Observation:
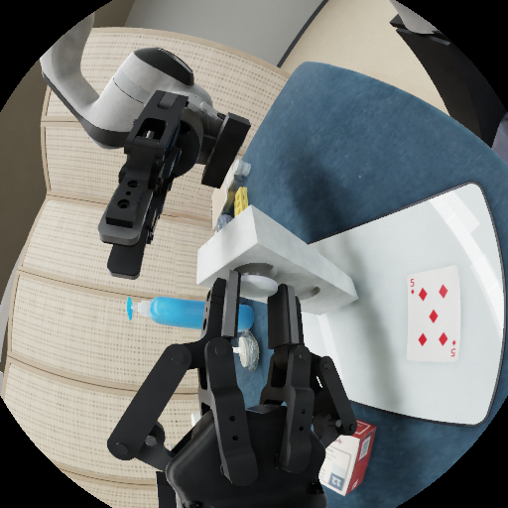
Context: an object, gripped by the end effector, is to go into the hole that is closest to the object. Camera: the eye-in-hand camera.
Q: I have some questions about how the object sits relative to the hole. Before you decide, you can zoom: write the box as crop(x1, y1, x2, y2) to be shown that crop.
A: crop(180, 220, 280, 320)
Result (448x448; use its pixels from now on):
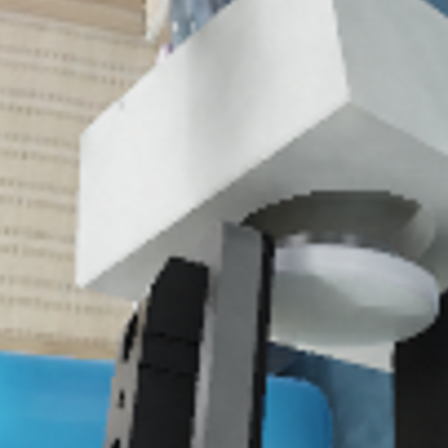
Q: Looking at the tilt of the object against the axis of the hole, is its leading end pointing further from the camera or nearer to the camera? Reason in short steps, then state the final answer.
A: If it were straight, the object would be seen about 63° from end-on
It's seen about 67° from end-on
Its back end leans 67 - 63 = 4° further from the camera, so its leading end points nearer to the camera
=> nearer
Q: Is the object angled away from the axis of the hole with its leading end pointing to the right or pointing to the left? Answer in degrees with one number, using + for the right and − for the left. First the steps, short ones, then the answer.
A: Leading end at [332, 260]
10 mm back along its center line: [329, 328]
If it were straight, that would be at [342, 325]
The difference has a component of 13.4 px to the left
At about 7.39 px/mm, that's 13.4 / 7.39 = 1.8 mm
Its back end leans asin(1.8 / 10) = 10° that way, so its leading end points to the right
=> 10
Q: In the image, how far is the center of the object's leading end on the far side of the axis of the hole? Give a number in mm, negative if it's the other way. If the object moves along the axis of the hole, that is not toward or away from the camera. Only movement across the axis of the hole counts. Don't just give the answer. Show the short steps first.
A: Leading end at [332, 260], hole at [329, 246]
Gap along the axis ≈ 3.3 mm
Pushed straight in, it lands at [330, 240]
Its miss has a component of 5.4 px nearer to the camera
Scale that way ≈ 3.33 px/mm
Offset = 5.4 / 3.33 = 1.6 mm
=> -1.6
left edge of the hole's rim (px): [224, 260]
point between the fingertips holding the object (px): [339, 328]
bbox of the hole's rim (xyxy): [223, 188, 433, 293]
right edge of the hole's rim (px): [434, 231]
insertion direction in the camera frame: [-0.12, -0.82, 0.56]
